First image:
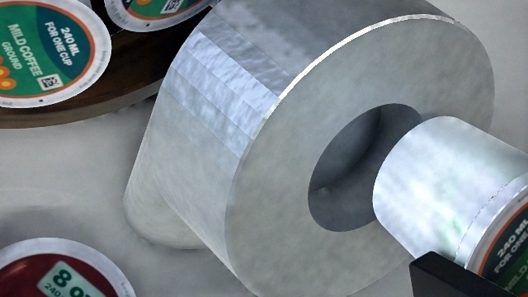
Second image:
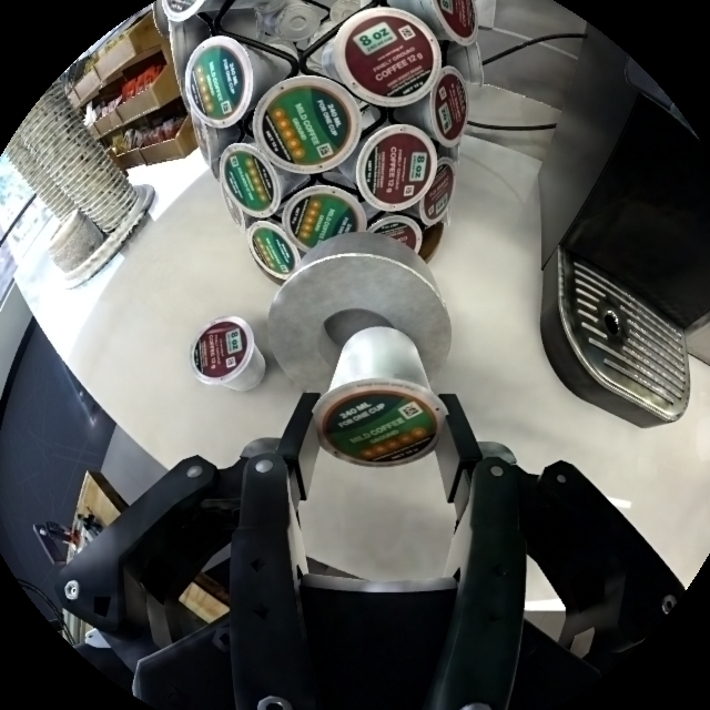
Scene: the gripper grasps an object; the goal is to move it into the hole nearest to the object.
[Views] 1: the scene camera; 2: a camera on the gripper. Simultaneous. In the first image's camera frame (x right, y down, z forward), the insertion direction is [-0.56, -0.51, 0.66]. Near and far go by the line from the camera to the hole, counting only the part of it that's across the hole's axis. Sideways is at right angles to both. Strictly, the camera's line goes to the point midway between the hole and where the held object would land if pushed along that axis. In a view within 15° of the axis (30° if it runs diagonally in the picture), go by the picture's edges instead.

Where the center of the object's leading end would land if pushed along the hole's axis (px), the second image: (379, 346)
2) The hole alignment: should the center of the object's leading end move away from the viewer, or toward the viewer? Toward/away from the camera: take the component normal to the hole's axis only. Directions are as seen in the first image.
Toward
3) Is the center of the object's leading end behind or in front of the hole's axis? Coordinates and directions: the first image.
Behind
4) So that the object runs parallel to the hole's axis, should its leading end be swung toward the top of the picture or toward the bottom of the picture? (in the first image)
Up
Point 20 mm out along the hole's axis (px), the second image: (354, 371)
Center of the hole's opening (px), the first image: (368, 169)
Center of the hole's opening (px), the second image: (357, 345)
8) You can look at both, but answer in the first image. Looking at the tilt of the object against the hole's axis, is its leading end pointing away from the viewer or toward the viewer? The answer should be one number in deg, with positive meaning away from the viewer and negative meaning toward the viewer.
1
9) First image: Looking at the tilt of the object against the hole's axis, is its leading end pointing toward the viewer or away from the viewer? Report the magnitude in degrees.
1° away
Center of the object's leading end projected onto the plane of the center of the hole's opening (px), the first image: (399, 155)
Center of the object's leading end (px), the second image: (379, 357)
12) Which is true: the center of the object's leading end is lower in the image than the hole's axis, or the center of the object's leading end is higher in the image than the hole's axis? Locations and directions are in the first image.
Higher
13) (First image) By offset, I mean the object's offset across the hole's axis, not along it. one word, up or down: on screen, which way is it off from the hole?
up
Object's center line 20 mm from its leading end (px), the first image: (468, 207)
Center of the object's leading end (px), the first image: (419, 171)
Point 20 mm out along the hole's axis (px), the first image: (415, 208)
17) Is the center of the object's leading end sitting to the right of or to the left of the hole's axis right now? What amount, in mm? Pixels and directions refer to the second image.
11 mm right
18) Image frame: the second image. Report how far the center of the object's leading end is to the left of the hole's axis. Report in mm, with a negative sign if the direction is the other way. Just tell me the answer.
-11
